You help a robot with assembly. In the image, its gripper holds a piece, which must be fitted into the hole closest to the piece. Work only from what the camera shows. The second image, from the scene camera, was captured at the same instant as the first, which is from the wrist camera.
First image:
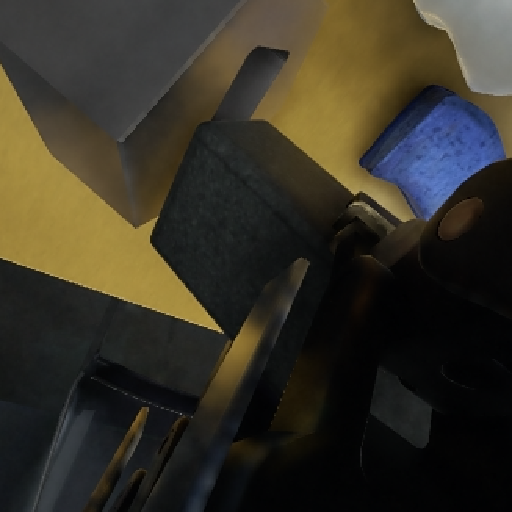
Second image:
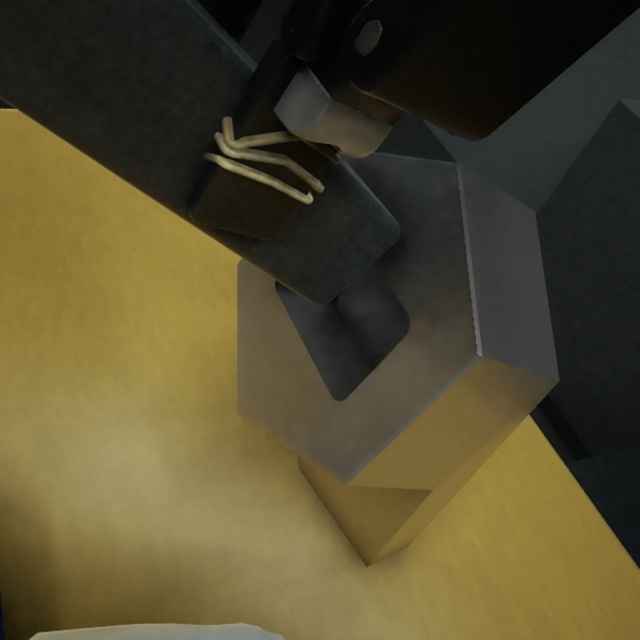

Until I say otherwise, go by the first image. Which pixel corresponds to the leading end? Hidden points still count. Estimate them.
(203, 177)

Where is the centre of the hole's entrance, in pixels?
(235, 116)

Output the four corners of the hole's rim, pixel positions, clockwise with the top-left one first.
(254, 43), (292, 51), (223, 160), (175, 182)

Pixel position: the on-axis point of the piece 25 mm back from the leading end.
(253, 228)

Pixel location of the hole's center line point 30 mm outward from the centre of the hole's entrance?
(301, 171)

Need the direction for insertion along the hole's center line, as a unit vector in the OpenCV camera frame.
[-0.76, -0.65, 0.05]

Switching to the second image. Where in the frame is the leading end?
(323, 219)

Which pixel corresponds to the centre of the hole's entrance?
(335, 301)

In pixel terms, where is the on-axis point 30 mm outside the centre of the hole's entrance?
(257, 275)

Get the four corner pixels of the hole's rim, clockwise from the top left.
(334, 204), (416, 326), (337, 407), (271, 281)

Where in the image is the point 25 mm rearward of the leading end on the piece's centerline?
(276, 178)

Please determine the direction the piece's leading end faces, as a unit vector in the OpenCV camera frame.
[0.49, 0.31, 0.81]

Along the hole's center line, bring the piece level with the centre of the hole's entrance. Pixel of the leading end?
(338, 226)

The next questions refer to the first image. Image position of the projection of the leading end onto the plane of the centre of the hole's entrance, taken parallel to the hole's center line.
(189, 165)

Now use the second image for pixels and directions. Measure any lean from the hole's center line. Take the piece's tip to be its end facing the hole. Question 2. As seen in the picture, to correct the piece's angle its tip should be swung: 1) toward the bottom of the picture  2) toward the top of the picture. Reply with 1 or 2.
2

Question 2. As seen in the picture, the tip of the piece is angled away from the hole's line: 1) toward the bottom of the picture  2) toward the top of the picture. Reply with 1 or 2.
1

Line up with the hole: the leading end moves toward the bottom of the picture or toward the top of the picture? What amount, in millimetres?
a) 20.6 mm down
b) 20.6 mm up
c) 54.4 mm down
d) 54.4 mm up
a

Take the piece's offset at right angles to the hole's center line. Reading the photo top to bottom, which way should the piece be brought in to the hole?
Toward the bottom

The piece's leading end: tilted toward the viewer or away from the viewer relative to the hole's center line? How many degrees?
10.2 degrees away

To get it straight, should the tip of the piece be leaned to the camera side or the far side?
Lean it 10.2° to the camera side.

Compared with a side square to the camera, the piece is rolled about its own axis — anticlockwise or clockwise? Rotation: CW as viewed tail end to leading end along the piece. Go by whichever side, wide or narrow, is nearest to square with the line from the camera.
Clockwise

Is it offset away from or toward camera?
Away

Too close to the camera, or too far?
Too far.

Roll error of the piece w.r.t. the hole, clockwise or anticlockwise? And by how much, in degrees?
2.3 degrees anticlockwise
